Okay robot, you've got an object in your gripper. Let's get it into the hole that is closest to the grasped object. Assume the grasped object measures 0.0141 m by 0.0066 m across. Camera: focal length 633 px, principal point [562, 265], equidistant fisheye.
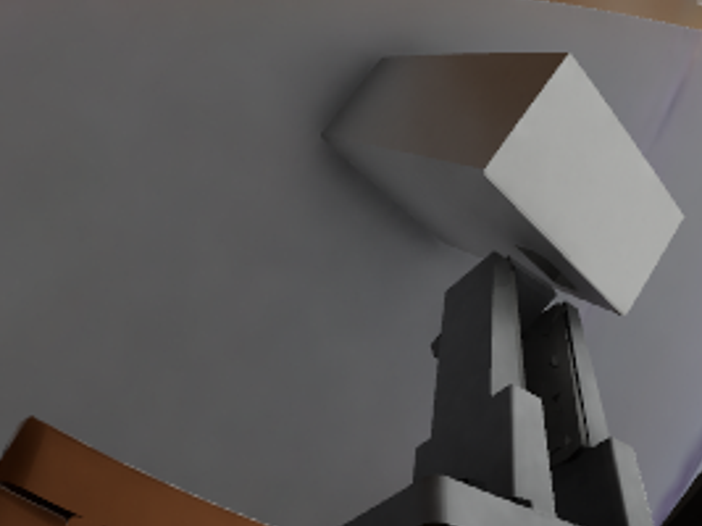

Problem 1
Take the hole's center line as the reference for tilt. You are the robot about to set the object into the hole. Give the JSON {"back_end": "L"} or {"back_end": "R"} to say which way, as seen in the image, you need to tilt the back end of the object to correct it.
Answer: {"back_end": "R"}
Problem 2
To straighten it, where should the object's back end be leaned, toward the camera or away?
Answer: It should be leaned toward the camera.
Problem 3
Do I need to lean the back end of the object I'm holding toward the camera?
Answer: Yes.
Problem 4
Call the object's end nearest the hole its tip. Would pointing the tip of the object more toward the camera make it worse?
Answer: Yes
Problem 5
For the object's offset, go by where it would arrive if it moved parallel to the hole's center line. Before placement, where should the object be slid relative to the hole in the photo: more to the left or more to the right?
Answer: It should be slid more to the right.
